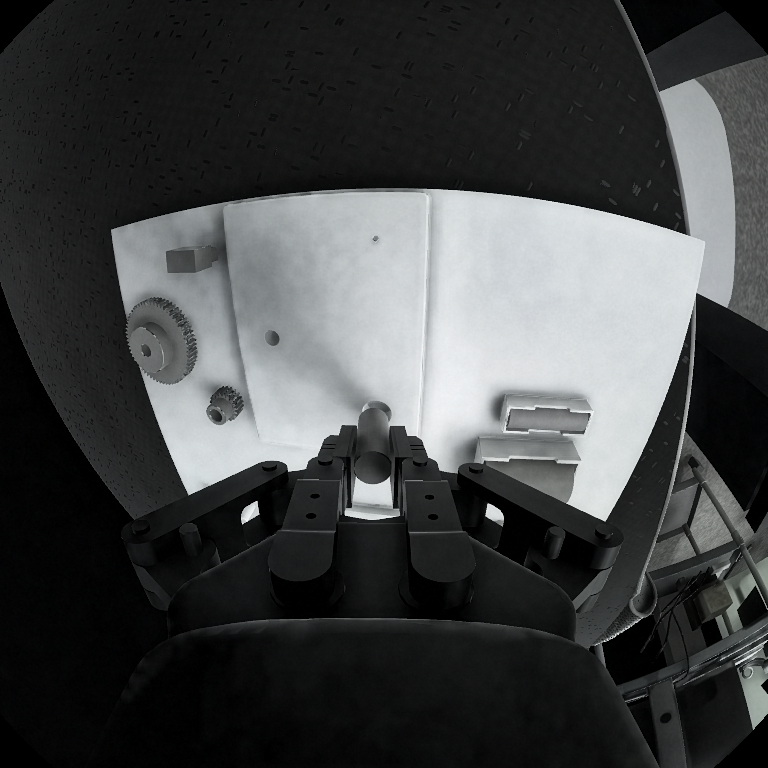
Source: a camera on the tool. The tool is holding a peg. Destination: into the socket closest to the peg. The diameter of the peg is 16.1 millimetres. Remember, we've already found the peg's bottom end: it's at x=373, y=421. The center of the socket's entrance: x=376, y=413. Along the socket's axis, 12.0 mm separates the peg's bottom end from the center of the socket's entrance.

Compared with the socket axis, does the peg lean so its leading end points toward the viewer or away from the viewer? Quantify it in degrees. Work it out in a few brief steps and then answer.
If it were straight, the peg would be seen about 36° from end-on
It's seen about 23° from end-on
Its tail end leans 36 - 23 = 13° toward the viewer, so its leading end points away from the viewer
Final answer: Away, 13 deg
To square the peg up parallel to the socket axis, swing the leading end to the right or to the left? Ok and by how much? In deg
Right, 6 deg
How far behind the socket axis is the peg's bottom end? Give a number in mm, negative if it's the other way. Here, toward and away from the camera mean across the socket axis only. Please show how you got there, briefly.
Leading end at x=373, y=421, socket at x=376, y=413
Gap along the axis ≈ 12.0 mm
Pushed straight in, it lands at x=376, y=409
Its miss has a component of 3.9 px toward the viewer
Scale that way ≈ 1.45 px/mm
Offset = 3.9 / 1.45 = 2.7 mm
Final answer: -2.7
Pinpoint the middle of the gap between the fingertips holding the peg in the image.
x=372, y=451
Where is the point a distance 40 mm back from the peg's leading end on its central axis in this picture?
x=372, y=457
